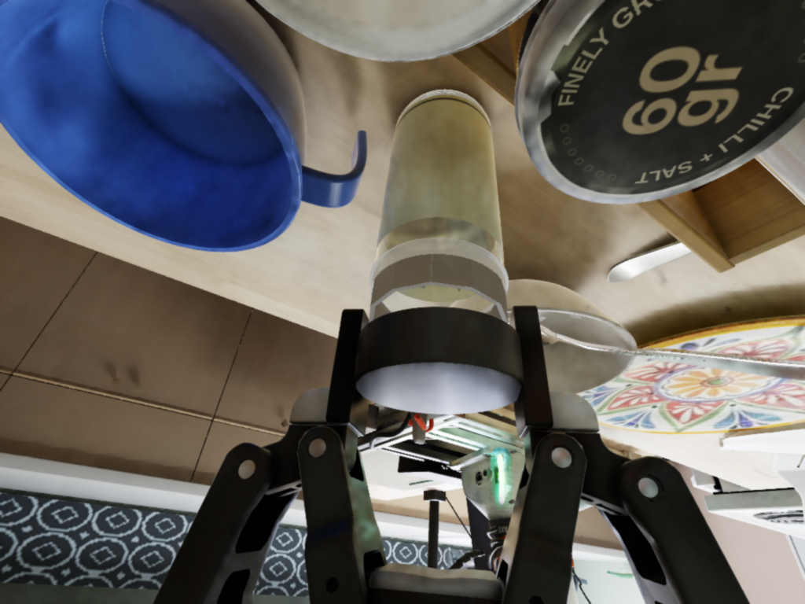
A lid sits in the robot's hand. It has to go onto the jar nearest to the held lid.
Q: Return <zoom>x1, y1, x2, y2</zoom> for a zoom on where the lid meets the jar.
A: <zoom>330, 220, 570, 460</zoom>
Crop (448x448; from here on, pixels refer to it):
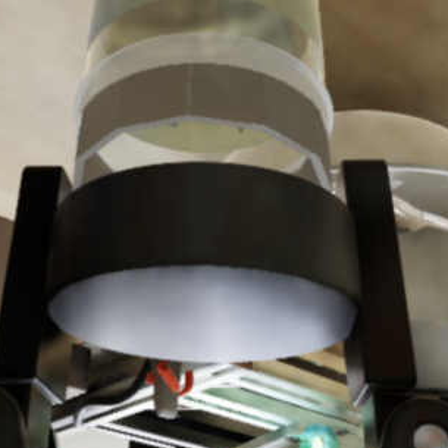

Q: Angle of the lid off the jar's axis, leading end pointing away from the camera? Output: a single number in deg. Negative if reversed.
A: -4

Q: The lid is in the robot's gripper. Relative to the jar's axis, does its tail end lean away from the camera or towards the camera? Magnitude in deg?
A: Away, 4°
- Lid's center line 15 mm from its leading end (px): (200,320)

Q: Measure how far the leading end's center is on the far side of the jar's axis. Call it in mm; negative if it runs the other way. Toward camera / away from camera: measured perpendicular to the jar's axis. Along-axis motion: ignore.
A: 1.8

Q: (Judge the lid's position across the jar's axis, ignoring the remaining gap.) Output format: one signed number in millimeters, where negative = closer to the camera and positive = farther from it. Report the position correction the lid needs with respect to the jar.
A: -1.8
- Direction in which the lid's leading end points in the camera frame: [0.06, -0.86, 0.50]
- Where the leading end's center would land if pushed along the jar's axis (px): (202,199)
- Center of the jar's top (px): (198,194)

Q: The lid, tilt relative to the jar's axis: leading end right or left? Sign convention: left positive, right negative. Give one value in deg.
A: 1
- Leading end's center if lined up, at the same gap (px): (197,229)
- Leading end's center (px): (201,234)
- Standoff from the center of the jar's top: 6.9 mm
